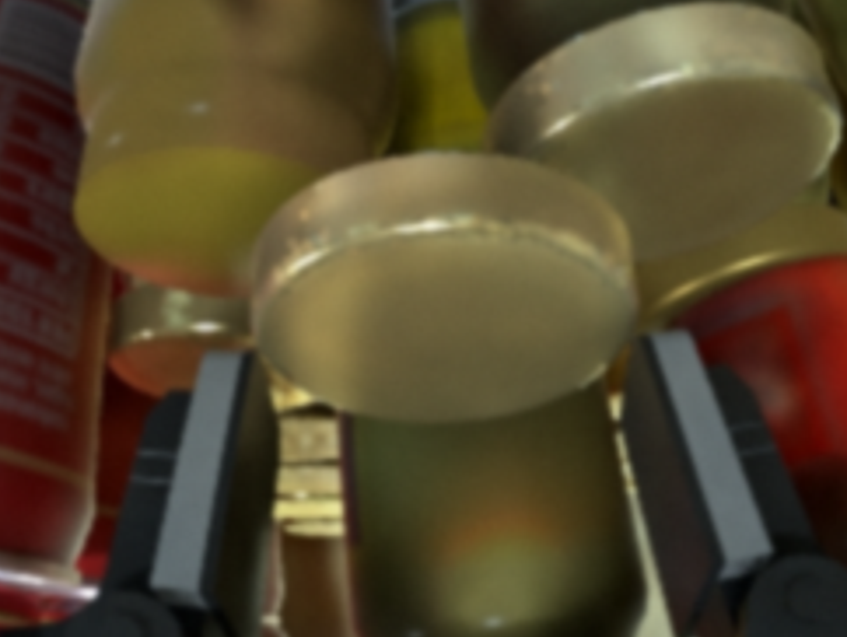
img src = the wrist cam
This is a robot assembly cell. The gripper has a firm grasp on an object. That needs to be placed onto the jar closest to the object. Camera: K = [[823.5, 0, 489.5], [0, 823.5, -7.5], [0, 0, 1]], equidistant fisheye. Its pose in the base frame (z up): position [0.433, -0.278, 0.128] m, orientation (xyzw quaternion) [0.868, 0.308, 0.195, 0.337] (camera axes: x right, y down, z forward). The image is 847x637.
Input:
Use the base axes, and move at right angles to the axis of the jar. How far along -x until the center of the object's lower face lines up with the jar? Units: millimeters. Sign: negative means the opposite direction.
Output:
+23.7
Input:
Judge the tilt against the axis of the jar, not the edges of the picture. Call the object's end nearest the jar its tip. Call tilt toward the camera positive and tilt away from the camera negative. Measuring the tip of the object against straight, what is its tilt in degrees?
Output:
-10°
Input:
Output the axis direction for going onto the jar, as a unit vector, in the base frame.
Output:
[0.00, 0.00, -1.00]
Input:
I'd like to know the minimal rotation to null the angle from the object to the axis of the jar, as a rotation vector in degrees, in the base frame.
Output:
[6, 9, 0]
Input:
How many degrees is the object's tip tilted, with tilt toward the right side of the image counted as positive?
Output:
4°
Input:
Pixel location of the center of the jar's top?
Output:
(226, 235)
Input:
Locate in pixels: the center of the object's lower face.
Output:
(442, 279)
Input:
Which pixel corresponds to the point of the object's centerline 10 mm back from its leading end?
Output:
(446, 342)
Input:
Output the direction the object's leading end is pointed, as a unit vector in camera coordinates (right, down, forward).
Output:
[-0.08, -0.57, 0.81]
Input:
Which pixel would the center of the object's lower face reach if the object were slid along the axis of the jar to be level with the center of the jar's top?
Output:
(437, 229)
